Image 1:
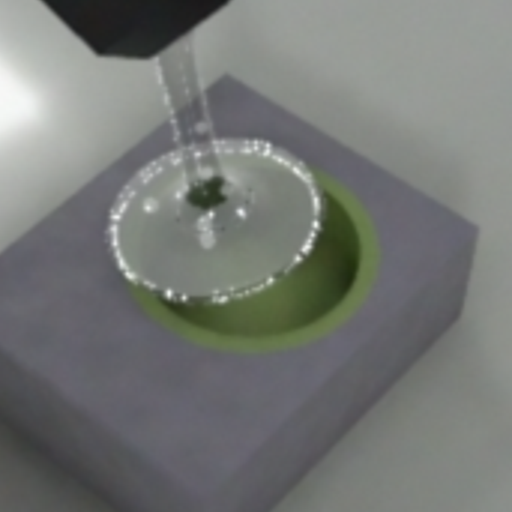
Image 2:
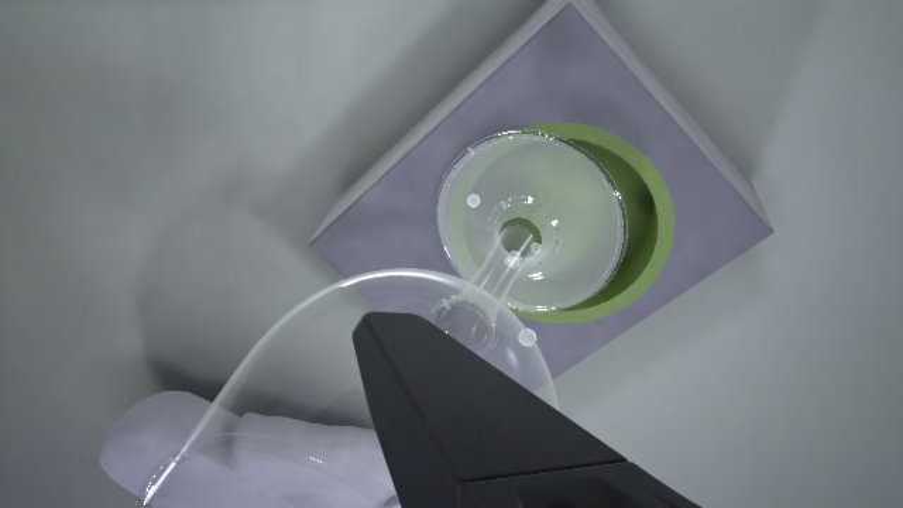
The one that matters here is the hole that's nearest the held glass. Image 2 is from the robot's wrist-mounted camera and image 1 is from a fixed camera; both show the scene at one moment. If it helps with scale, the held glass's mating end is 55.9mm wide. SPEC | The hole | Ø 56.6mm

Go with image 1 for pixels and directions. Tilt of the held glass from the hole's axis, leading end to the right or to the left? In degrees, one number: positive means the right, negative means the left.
9
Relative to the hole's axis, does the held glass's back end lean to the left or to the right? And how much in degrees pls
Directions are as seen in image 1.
Left, 9°
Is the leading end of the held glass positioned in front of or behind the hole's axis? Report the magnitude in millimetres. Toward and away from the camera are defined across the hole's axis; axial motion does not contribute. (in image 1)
Behind, 3 mm
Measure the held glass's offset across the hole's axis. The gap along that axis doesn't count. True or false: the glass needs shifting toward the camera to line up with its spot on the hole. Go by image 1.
True
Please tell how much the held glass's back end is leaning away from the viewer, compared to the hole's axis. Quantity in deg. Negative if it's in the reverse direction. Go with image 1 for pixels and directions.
4
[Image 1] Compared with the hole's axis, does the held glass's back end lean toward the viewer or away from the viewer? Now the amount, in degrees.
Away, 4°
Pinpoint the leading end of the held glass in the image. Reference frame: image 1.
(215, 223)
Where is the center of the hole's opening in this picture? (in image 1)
(250, 248)
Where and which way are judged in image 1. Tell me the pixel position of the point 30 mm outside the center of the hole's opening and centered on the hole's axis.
(251, 166)
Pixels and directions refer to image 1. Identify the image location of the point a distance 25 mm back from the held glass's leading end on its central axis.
(198, 150)
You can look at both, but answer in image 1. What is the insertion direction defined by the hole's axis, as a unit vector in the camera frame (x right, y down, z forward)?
[-0.02, 0.58, 0.81]
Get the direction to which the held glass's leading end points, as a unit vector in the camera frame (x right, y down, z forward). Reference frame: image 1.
[0.14, 0.63, 0.76]
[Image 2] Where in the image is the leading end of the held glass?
(529, 223)
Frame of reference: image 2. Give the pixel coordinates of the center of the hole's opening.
(558, 229)
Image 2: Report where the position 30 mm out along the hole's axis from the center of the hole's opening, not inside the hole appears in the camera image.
(554, 280)
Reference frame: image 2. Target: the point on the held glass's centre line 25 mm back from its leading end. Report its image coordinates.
(507, 257)
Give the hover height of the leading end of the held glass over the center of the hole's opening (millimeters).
6 mm
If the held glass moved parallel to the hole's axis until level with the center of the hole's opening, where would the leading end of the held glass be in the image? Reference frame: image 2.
(530, 215)
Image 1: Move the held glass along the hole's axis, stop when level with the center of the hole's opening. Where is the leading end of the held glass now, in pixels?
(215, 238)
